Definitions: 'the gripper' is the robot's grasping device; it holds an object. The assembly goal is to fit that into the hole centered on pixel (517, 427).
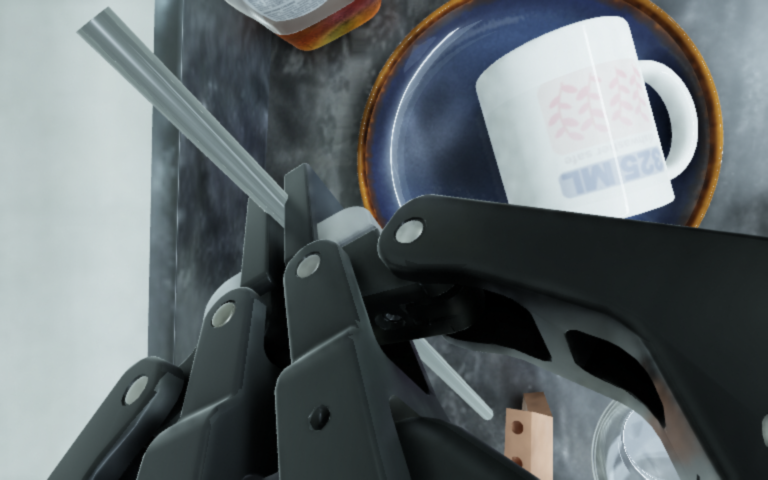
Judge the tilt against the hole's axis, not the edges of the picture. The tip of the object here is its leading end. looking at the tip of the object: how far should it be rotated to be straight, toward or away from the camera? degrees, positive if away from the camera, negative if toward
-8°
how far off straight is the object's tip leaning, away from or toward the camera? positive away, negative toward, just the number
+8°
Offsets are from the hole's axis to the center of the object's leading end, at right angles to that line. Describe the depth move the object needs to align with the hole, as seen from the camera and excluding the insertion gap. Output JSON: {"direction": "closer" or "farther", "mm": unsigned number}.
{"direction": "closer", "mm": 6}
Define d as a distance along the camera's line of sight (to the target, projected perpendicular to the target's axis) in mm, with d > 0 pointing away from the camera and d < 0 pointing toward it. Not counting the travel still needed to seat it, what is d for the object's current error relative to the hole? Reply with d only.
6
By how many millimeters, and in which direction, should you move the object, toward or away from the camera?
6 mm toward the camera
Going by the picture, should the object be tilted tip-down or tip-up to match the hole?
tip-up
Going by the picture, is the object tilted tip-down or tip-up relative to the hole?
tip-down
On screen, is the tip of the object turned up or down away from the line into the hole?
down
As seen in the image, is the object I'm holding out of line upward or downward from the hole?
upward
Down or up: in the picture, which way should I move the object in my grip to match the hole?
down
